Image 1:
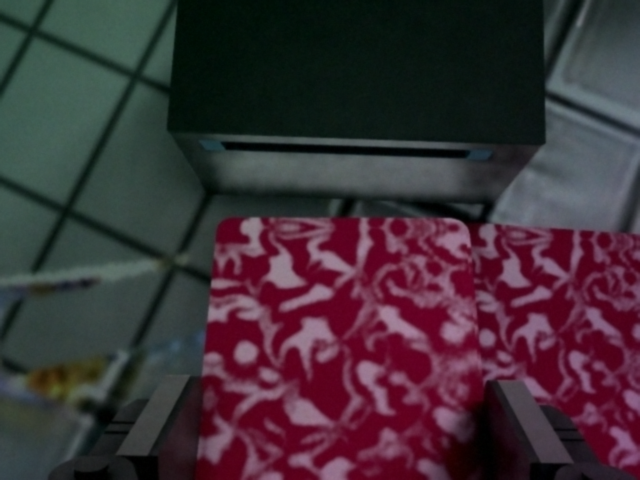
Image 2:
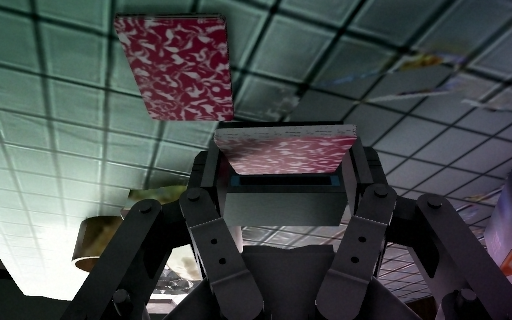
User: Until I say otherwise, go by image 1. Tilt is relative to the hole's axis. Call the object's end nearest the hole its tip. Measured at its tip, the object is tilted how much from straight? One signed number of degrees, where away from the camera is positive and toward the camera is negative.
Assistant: +19°

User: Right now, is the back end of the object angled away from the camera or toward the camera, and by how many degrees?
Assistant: Toward the camera, 19 degrees

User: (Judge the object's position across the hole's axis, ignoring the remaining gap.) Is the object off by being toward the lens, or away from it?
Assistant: Toward the lens, 2.1 mm.

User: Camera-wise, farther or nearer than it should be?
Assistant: Nearer

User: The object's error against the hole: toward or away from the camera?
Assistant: Toward
